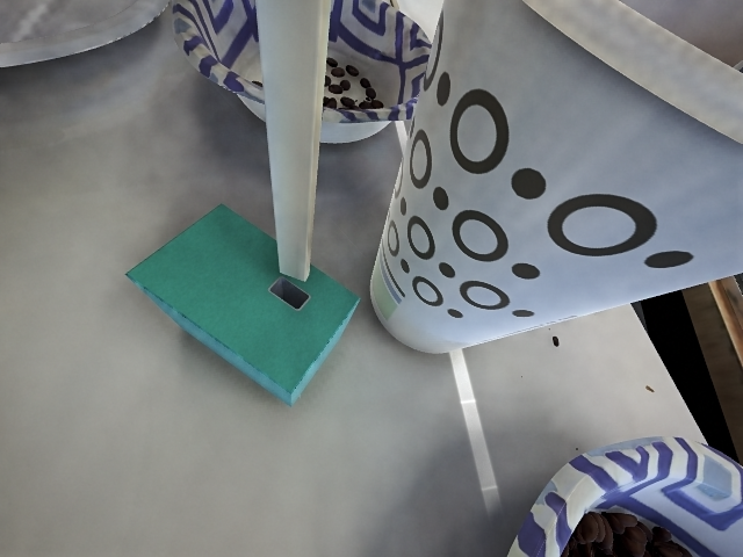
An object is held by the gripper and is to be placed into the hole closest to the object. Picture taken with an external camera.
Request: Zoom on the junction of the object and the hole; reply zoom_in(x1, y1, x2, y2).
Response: zoom_in(220, 190, 350, 320)
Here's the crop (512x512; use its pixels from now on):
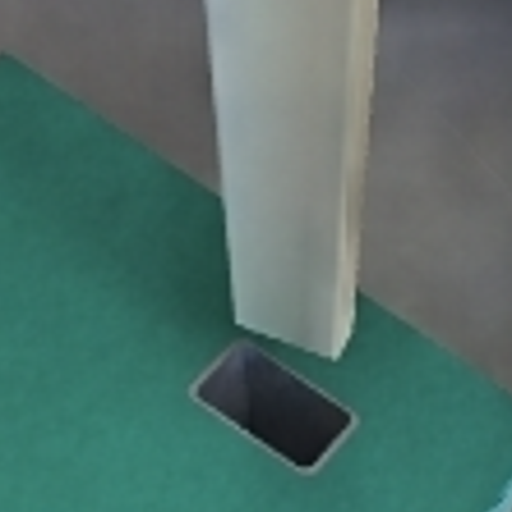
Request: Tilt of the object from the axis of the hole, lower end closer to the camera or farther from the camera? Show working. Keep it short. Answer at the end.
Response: Lower end at (293, 325)
20 mm back along its center line: (295, 135)
If it were straight, that would be at (297, 145)
The difference has a component of 10.1 px farther from the camera
At about 15.5 px/mm, that's 10.1 / 15.5 = 0.7 mm
Its upper end leans asin(0.7 / 20) = 2° that way, so its lower end points closer to the camera
Answer: closer
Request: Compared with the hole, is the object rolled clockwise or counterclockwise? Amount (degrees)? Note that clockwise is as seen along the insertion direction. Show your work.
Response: Across its lower end, its midline runs from (241, 305) to (345, 344)
Matched to the hole, that would run from (249, 295) to (338, 354)
So it's rolled about 15° counterclockwise
Answer: counterclockwise, 15 degrees
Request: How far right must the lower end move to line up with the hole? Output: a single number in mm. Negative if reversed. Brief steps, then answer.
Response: Lower end at (293, 325), hole at (274, 405)
Gap along the axis ≈ 6.9 mm
Pushed straight in, it lands at (292, 369)
Its miss has a component of 18.1 px right
Scale that way ≈ 14.57 px/mm
Offset = 18.1 / 14.57 = 1.2 mm
Answer: -1.2
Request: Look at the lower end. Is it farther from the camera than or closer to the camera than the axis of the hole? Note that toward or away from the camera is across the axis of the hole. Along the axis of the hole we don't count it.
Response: farther
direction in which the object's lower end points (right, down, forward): [-0.23, 0.48, 0.85]
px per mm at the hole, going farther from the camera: 12.9
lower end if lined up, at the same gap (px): (274, 362)
